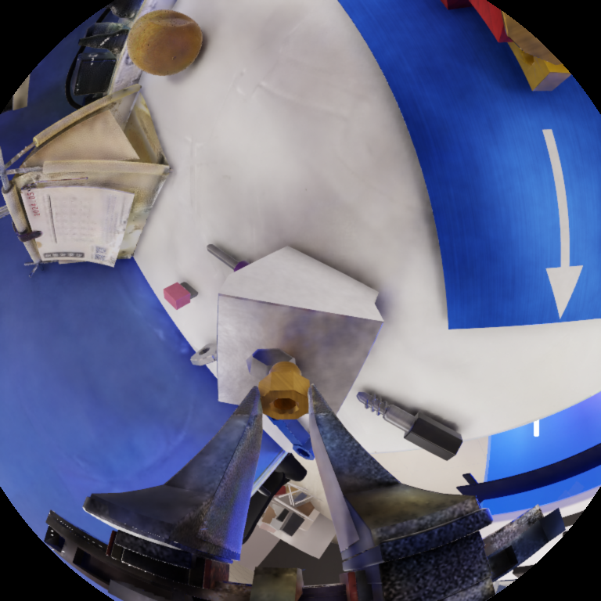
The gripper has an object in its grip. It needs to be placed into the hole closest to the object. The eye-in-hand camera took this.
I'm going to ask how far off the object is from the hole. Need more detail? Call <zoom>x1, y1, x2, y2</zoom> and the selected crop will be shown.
<zoom>220, 290, 360, 430</zoom>
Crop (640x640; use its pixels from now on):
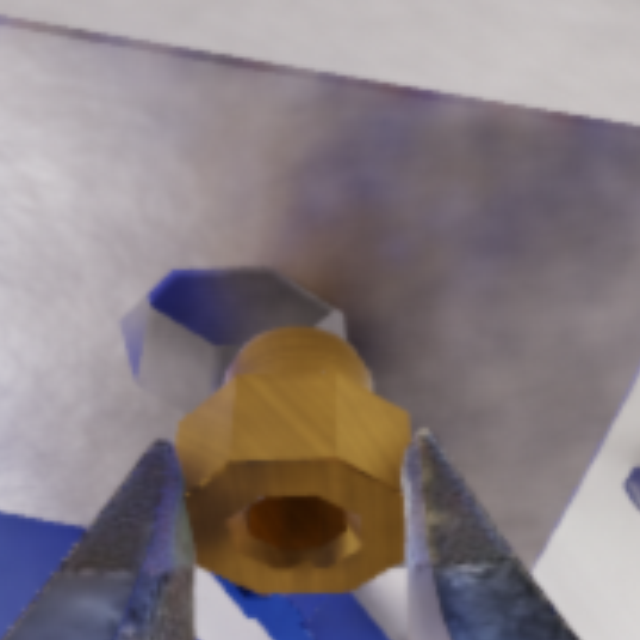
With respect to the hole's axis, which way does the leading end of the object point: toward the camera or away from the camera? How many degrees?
toward, 1 deg
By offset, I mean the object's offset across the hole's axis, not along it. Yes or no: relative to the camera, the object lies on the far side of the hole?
Yes
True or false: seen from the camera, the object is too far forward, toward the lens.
False
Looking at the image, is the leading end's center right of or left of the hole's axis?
right
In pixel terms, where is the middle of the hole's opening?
(235, 351)
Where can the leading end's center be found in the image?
(298, 368)
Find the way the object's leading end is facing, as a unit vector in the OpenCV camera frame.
[-0.03, -0.51, 0.86]
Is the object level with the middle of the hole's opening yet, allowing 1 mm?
yes
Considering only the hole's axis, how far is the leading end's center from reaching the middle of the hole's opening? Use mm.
0.4 mm
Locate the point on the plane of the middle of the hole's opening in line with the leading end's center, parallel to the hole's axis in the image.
(298, 365)
